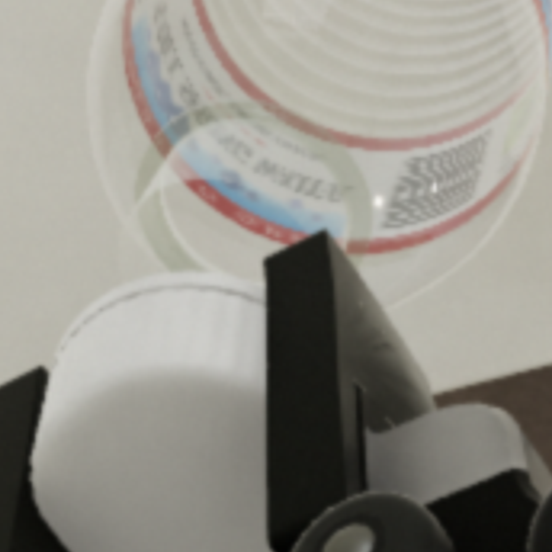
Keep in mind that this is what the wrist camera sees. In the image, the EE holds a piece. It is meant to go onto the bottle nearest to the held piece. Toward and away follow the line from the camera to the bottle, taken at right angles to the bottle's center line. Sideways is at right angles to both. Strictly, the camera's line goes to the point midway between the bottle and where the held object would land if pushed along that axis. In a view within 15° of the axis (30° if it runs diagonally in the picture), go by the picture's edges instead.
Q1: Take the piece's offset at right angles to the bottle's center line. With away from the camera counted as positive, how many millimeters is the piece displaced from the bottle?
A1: -4.8 mm

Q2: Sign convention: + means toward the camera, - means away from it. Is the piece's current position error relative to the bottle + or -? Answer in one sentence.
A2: The error is +.

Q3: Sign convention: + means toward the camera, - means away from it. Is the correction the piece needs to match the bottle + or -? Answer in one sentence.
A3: The correction is -.

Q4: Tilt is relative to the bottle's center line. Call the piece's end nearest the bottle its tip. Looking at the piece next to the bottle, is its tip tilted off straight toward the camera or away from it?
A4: Its tip is tilted off away from the camera.

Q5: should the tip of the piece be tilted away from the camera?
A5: no

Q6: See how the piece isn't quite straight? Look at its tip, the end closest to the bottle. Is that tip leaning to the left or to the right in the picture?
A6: Left

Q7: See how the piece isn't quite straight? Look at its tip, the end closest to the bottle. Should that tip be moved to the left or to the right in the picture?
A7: Right

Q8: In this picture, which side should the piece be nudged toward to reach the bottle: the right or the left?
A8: It should be nudged toward the left.
